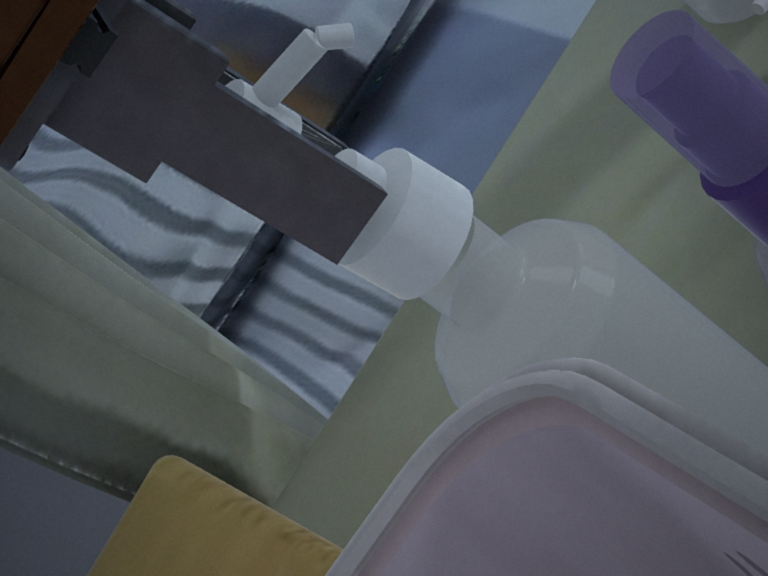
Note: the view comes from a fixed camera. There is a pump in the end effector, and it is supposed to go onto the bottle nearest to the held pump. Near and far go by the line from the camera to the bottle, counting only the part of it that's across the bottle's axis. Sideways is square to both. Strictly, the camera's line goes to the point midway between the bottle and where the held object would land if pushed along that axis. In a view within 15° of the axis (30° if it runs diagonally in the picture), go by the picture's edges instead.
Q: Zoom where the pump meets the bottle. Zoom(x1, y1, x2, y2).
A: zoom(260, 100, 530, 370)
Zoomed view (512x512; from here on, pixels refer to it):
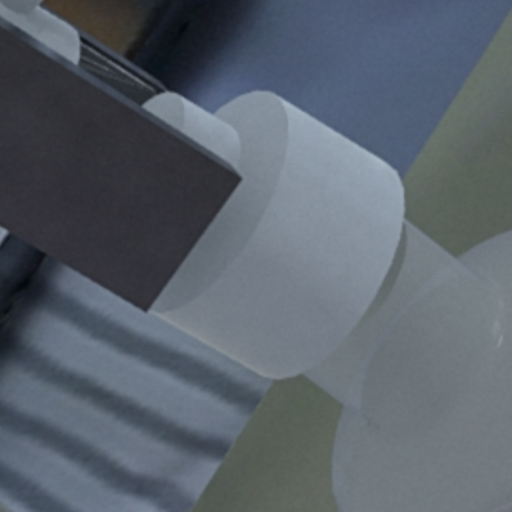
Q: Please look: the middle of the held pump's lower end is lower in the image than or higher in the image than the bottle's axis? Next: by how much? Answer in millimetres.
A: 0.4 mm higher
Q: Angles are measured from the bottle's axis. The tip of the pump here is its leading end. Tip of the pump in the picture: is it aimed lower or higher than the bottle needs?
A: higher
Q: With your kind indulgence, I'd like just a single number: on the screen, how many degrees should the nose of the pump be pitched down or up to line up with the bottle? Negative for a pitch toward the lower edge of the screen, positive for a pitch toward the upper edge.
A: -4°
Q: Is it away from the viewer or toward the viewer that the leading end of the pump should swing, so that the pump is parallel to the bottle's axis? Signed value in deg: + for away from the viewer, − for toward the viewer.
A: +1
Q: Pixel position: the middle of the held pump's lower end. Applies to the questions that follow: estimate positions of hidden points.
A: (327, 271)
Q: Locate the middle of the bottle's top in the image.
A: (428, 353)
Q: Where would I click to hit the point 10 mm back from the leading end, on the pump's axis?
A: (253, 223)
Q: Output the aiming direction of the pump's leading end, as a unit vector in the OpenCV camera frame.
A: [0.75, 0.47, 0.46]
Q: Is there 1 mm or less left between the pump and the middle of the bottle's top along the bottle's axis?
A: no
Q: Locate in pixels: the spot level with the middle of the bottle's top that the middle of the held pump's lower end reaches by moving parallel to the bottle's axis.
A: (430, 350)
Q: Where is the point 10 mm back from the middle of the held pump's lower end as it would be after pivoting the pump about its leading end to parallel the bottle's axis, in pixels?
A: (258, 218)
